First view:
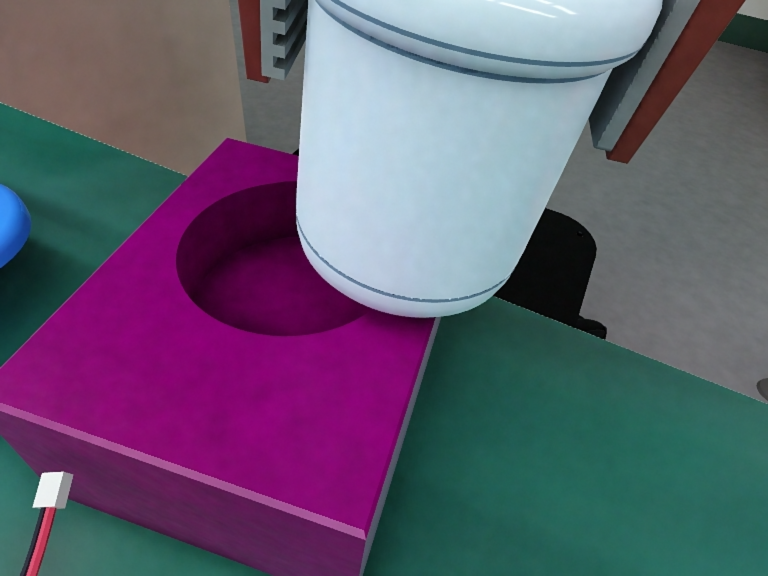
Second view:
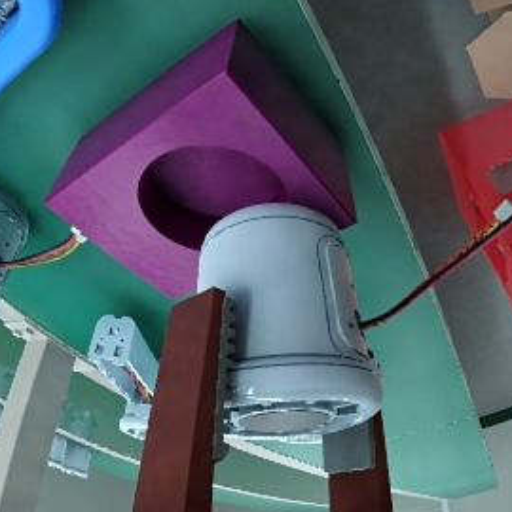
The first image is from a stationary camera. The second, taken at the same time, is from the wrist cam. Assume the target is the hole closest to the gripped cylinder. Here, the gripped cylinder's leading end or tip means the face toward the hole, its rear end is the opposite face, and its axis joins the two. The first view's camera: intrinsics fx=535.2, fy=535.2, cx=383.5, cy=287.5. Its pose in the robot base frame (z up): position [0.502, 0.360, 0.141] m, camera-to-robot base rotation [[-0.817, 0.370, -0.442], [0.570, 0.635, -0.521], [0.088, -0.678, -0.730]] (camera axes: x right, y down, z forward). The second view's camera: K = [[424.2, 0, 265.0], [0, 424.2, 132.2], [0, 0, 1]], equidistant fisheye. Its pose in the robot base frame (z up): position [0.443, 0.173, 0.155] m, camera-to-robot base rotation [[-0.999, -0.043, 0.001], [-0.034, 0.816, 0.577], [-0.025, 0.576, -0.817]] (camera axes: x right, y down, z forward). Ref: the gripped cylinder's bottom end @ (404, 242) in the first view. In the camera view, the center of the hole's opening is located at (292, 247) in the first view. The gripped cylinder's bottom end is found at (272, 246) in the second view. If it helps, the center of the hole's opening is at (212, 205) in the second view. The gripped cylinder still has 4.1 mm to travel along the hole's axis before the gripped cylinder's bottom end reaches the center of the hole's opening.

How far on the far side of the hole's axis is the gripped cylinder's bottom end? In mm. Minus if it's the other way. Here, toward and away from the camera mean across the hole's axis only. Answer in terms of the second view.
13.7

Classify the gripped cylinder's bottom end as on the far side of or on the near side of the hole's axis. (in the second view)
far side

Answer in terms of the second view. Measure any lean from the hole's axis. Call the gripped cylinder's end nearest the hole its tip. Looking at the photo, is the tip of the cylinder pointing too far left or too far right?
It's pointing too far left.

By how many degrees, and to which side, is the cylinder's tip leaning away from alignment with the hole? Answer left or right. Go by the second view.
4 degrees, left

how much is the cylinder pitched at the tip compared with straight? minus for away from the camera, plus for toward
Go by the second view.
+2°

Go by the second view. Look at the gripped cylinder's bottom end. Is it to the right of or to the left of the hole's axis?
right

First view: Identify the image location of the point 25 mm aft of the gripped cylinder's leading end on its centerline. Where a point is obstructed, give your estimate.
(428, 150)

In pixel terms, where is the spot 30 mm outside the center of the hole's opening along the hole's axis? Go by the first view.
(287, 135)

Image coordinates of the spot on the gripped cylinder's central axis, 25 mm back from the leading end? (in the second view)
(276, 306)

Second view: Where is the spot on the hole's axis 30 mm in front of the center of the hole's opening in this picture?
(200, 277)

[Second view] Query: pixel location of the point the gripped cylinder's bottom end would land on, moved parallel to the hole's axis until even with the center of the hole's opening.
(272, 237)

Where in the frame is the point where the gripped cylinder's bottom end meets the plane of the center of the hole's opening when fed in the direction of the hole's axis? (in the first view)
(402, 255)
